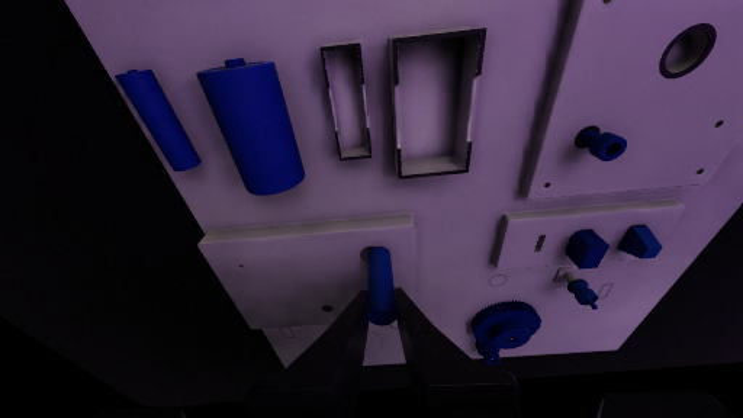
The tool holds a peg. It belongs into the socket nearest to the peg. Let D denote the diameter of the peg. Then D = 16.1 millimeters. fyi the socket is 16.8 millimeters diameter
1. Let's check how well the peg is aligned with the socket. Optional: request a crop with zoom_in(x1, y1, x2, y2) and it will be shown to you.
zoom_in(290, 180, 440, 330)
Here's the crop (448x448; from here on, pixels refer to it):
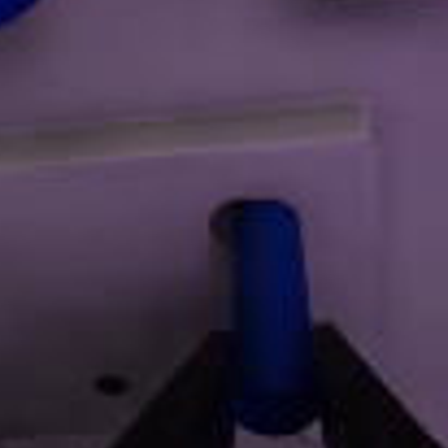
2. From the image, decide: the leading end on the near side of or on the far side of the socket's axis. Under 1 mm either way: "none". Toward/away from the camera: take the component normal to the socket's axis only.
near side
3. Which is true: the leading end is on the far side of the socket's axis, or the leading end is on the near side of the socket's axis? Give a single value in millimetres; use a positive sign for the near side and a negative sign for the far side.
+2.2
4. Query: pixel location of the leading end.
(266, 223)
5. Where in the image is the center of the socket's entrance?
(244, 225)
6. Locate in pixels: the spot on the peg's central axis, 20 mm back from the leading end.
(270, 289)
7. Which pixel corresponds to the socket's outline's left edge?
(208, 226)
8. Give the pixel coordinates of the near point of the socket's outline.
(242, 199)
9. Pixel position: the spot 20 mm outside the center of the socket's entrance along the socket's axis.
(245, 291)
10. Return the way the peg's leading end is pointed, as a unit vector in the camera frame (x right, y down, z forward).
[-0.02, -0.57, 0.82]
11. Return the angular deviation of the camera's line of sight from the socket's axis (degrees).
45
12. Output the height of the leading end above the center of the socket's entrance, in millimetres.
1.7
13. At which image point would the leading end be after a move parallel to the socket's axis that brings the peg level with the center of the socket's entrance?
(266, 217)
